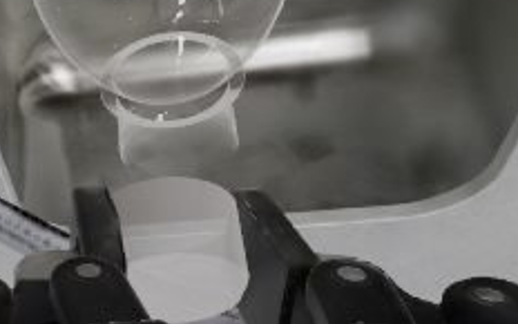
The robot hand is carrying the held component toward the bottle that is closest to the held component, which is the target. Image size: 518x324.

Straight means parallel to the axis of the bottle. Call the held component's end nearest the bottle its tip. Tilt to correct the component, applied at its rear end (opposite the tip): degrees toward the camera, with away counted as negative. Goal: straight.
-3°
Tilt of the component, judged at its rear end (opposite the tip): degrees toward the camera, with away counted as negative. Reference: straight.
3°
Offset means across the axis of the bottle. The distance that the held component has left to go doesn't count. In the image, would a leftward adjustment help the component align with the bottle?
No
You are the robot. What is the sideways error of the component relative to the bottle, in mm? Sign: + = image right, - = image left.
-4.2 mm
